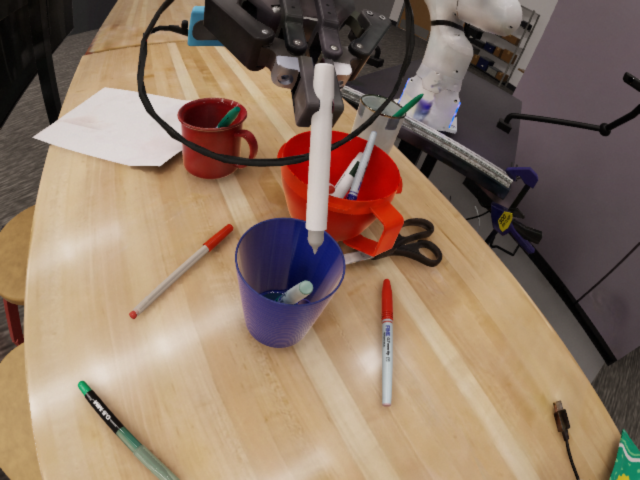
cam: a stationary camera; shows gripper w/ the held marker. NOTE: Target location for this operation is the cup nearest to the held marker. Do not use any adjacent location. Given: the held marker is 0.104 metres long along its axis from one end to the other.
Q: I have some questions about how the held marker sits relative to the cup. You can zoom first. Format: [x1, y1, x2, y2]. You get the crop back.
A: [130, 130, 480, 480]
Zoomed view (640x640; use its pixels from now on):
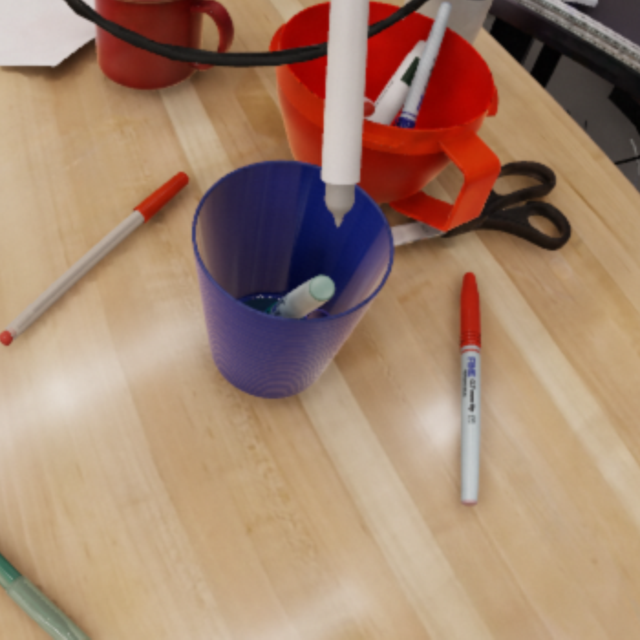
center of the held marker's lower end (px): (338, 226)
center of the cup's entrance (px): (294, 232)
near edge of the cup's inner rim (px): (270, 314)
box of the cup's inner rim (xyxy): [196, 162, 390, 316]
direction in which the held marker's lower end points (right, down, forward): [-0.05, 0.96, 0.29]
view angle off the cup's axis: 39°
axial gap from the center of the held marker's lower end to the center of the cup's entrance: 44.7 mm
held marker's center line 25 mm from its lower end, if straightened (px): (356, 170)
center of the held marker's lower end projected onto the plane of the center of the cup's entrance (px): (313, 303)

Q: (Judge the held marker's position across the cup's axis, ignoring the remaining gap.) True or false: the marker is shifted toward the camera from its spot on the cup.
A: True

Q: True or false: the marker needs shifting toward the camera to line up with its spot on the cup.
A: False

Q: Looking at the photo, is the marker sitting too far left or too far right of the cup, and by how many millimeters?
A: Too far right, 13.9 mm

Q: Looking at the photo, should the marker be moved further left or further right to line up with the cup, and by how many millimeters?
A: Further left, 13.9 mm

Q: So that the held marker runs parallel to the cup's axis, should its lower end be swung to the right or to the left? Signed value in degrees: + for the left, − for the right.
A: 13

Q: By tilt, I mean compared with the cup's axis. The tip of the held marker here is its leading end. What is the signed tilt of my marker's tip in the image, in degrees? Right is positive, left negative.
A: 13°

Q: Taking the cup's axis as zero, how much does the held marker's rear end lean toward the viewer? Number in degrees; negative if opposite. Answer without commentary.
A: -30

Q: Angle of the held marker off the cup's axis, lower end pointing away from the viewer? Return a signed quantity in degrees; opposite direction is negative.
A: -30
